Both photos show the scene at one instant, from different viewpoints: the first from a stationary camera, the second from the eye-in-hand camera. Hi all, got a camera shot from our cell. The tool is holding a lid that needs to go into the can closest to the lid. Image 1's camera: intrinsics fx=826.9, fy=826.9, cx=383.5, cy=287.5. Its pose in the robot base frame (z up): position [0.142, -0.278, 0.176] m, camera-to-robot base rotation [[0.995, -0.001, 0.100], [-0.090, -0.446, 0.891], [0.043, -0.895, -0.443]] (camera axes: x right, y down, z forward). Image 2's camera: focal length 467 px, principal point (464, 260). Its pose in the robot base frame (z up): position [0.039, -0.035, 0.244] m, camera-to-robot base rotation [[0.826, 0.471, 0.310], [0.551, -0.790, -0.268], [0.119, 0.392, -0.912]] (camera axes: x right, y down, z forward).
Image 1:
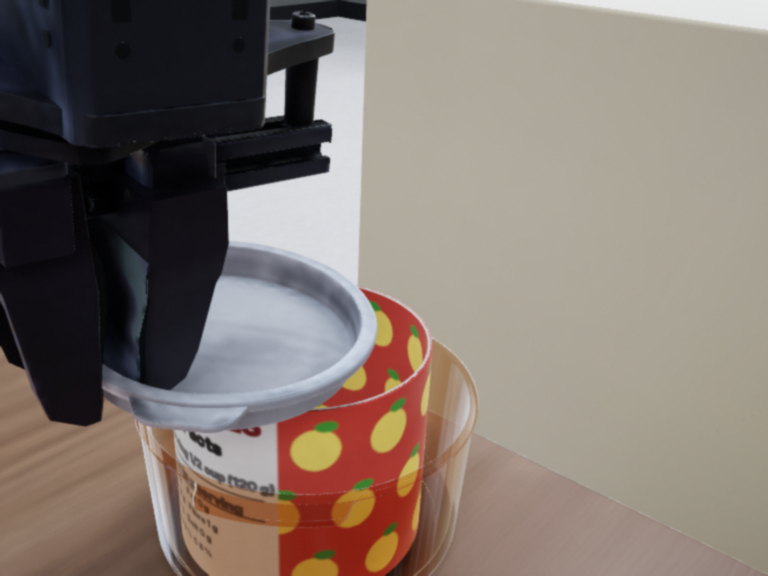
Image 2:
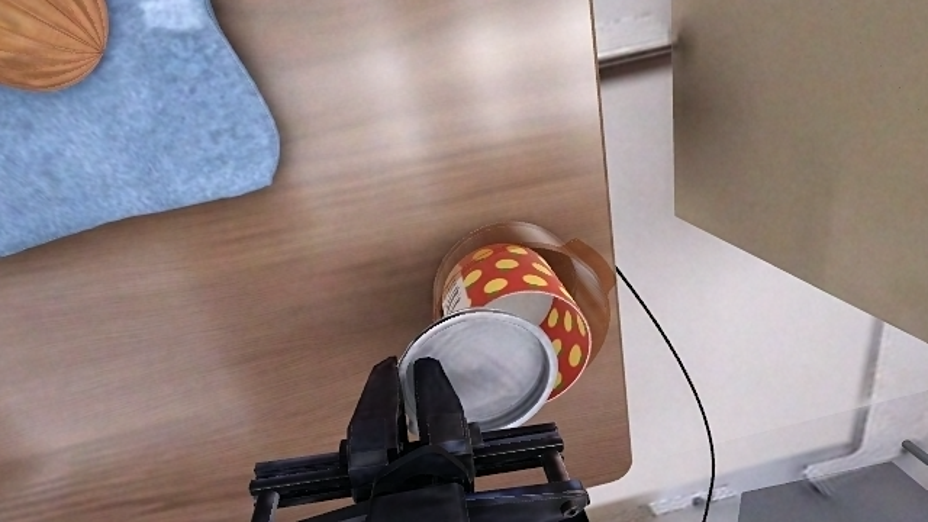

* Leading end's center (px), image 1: (219, 345)
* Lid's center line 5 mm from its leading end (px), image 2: (476, 373)
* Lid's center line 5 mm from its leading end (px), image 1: (220, 325)
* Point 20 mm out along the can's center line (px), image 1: (301, 259)
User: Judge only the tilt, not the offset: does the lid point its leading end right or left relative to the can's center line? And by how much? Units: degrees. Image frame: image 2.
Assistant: 0°
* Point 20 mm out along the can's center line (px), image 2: (534, 382)
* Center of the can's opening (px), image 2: (522, 353)
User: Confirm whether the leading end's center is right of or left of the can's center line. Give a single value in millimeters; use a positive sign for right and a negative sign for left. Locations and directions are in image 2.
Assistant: -21.0
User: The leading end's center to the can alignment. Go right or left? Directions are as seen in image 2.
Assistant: Right
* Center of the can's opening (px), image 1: (301, 336)
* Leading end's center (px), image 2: (474, 365)
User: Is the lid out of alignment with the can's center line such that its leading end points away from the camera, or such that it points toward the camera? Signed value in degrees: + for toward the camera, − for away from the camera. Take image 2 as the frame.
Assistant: 5
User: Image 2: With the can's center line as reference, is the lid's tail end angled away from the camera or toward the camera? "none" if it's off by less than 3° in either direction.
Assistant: Away
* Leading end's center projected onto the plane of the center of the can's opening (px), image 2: (473, 358)
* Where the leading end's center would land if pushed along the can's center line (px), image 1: (220, 365)
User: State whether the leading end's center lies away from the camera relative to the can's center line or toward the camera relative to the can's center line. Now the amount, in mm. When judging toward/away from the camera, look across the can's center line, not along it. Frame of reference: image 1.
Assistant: 11.6 mm toward
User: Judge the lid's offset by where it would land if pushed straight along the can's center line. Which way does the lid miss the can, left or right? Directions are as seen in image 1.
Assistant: left
